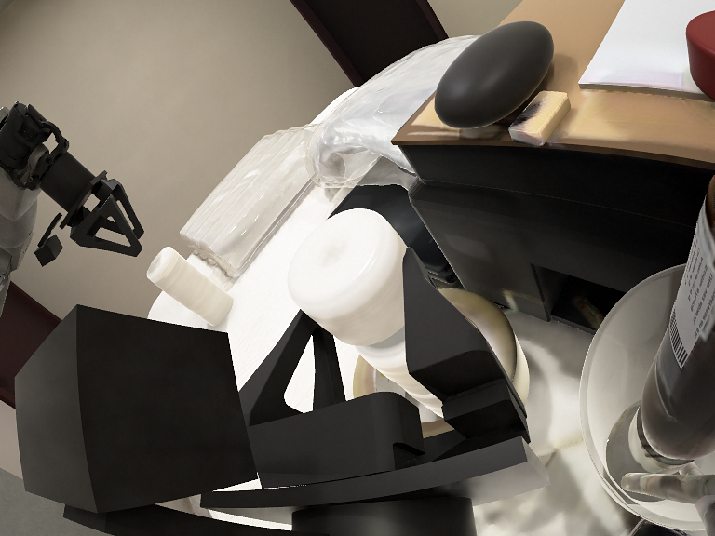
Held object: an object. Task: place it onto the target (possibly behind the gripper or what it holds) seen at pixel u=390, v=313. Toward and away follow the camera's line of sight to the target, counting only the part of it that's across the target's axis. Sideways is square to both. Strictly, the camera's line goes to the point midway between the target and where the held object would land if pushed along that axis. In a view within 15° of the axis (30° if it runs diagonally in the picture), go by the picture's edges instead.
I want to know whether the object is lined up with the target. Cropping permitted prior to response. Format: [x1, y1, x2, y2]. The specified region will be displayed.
[280, 220, 480, 420]
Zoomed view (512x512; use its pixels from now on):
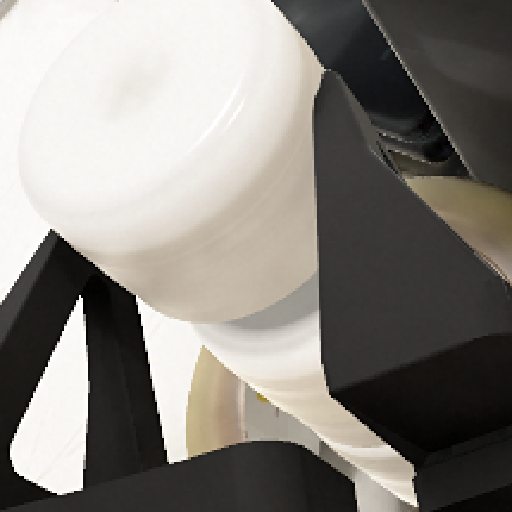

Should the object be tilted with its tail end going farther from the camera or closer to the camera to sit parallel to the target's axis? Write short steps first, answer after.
Leading end at (236, 192)
30 mm back along its center line: (146, 99)
If it were straight, that would be at (144, 95)
The difference has a component of 4.8 px closer to the camera
At about 3.33 px/mm, that's 4.8 / 3.33 = 1.4 mm
Its tail end leans asin(1.4 / 30) = 3° that way, so its leading end points farther from the camera
Final answer: farther
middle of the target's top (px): (281, 239)
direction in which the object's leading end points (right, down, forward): [0.53, 0.56, 0.64]
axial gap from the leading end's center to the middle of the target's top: 17.7 mm
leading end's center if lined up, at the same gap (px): (236, 192)
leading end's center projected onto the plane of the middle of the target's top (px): (282, 240)
